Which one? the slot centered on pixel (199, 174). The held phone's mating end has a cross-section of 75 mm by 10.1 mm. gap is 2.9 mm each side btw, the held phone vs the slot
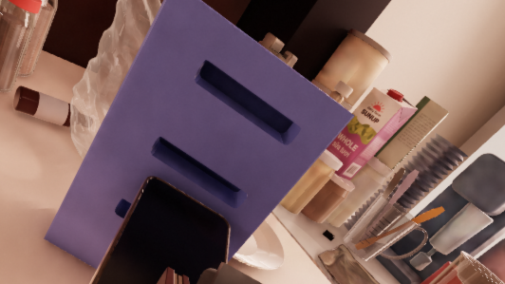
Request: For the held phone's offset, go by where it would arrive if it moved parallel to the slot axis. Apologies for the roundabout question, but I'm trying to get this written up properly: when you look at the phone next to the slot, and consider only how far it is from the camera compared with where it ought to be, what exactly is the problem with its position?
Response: It's too far from the camera
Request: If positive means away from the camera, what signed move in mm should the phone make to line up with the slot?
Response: -22 mm
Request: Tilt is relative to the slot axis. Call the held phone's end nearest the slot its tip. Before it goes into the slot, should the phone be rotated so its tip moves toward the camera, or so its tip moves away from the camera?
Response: It should be rotated so its tip moves away from the camera.
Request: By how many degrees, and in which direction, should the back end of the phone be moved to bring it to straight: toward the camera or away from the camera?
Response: 6.0°, toward the camera
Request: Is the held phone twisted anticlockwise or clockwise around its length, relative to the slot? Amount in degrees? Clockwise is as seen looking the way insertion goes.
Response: anticlockwise, 0.4 degrees
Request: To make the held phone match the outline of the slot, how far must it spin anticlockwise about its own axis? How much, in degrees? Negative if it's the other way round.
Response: -0.4
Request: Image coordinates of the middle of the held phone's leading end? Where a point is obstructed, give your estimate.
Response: [188, 200]
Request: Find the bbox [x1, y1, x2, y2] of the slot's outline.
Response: [148, 135, 249, 210]
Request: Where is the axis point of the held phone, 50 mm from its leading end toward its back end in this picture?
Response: [178, 238]
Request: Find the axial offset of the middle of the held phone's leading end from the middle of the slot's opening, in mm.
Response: 4 mm
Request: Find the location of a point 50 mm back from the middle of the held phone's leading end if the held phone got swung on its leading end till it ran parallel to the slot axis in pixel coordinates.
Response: [178, 231]
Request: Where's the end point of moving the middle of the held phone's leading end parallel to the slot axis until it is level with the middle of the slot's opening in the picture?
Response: [189, 198]
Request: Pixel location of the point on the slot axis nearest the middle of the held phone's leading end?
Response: [198, 176]
